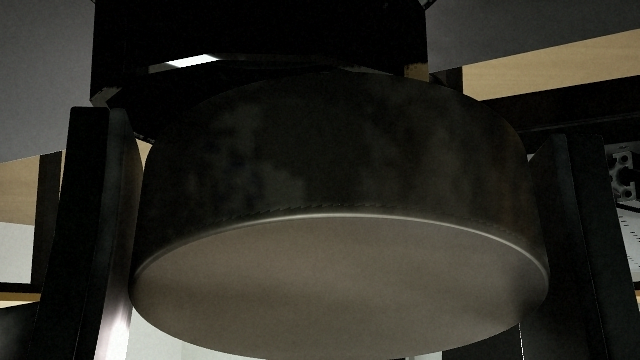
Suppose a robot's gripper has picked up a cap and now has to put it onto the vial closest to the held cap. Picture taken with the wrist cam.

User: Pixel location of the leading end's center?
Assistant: [335, 189]
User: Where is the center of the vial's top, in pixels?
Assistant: [262, 118]
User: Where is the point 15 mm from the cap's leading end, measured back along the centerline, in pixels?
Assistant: [338, 286]
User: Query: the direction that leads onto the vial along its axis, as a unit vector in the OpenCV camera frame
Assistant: [-0.02, -0.98, 0.22]
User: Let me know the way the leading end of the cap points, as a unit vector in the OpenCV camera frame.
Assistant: [-0.01, -0.87, 0.50]
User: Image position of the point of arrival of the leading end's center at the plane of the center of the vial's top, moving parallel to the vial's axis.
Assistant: [333, 120]
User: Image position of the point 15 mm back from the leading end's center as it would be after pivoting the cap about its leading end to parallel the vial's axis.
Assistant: [337, 293]
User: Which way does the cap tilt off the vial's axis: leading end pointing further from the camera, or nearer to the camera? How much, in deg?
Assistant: Further, 17.4 degrees
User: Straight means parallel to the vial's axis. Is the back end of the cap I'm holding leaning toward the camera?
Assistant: Yes.
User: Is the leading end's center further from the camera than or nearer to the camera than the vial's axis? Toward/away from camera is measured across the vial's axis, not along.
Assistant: Further
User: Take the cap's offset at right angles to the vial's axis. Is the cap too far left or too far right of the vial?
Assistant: right
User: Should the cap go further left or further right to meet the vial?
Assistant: left
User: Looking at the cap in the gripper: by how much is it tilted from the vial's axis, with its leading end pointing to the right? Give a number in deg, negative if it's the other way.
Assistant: 0.6
